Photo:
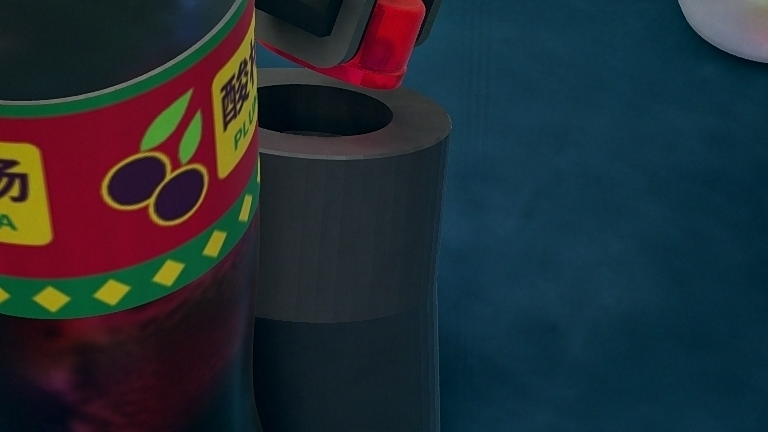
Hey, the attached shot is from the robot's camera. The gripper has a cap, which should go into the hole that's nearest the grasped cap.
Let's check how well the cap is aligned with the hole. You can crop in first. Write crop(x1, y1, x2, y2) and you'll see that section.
crop(130, 0, 480, 350)
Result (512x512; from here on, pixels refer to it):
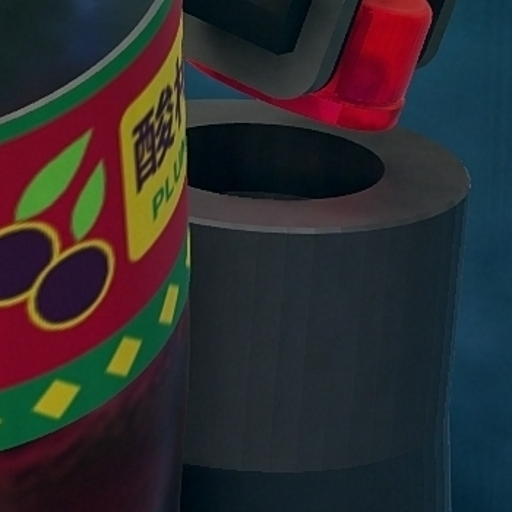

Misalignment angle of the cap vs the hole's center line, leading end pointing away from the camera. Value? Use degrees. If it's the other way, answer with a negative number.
-3
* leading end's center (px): [284, 82]
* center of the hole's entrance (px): [265, 160]
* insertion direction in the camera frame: [-0.08, 0.94, 0.34]
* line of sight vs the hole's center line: 72°
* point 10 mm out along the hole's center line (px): [270, 87]
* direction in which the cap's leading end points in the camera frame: [-0.35, 0.89, 0.28]
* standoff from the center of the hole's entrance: 10.9 mm
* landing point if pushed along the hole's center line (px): [278, 161]
